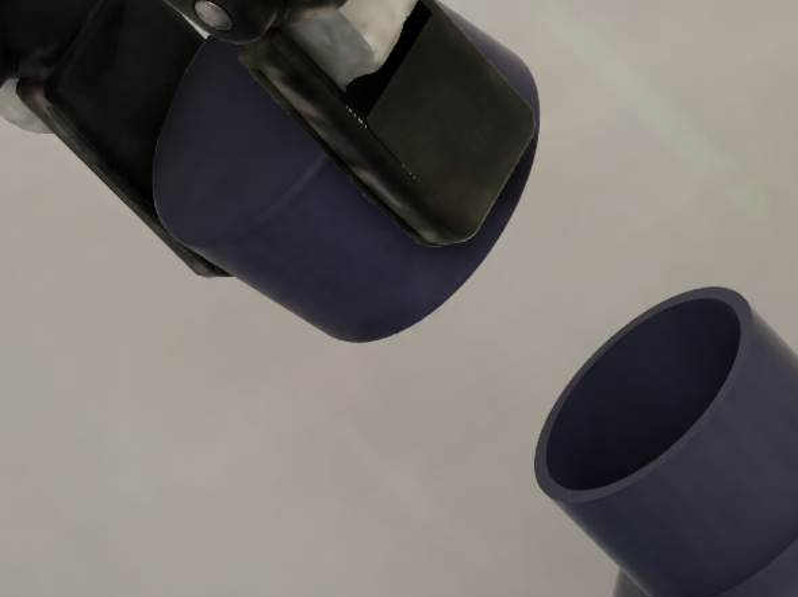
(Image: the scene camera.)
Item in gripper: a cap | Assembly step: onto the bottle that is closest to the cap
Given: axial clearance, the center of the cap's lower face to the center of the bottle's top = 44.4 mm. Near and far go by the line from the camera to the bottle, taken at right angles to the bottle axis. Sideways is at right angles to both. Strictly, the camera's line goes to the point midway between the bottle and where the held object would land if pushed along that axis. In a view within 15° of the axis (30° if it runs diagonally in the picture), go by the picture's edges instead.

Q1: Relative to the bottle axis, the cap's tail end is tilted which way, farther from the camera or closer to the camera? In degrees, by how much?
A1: closer, 8°
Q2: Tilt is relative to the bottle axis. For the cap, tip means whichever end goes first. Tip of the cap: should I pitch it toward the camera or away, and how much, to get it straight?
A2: Toward, 8°
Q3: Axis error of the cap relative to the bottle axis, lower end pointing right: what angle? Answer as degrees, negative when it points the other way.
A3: 11
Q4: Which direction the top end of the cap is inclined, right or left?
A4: It is inclined to the left.
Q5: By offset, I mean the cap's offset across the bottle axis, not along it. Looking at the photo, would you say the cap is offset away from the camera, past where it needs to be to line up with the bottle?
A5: No
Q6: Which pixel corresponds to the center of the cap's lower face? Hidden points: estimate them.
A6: (424,196)
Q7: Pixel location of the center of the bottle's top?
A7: (642,393)
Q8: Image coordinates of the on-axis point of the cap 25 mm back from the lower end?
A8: (278,99)
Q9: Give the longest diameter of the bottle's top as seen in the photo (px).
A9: 279 px
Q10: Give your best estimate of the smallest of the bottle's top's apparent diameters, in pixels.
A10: 128 px
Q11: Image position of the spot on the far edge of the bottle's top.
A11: (597,348)
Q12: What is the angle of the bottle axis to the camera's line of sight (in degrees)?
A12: 63°
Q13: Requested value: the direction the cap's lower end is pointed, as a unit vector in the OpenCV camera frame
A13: [0.70, 0.48, 0.53]
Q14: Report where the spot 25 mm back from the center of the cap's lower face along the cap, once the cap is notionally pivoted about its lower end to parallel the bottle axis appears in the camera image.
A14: (294,63)
